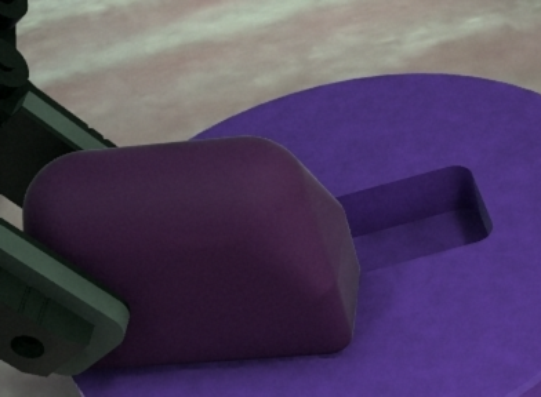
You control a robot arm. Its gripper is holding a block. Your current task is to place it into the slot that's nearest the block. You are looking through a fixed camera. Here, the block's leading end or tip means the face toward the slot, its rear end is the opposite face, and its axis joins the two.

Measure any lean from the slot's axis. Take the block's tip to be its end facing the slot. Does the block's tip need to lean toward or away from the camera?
It needs to lean toward the camera.
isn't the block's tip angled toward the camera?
no
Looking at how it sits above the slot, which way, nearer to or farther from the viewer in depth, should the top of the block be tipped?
Away from the viewer
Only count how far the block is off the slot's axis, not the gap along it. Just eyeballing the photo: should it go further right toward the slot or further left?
It should go further right.
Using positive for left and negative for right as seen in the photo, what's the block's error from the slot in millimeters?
+32.1 mm
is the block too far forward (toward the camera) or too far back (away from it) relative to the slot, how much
too far forward, 13.5 mm
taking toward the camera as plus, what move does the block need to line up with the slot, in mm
-13.5 mm
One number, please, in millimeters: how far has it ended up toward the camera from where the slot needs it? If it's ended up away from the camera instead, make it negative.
+13.5 mm
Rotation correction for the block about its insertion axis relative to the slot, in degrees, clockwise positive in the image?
-14
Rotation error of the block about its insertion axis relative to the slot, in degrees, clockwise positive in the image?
+14
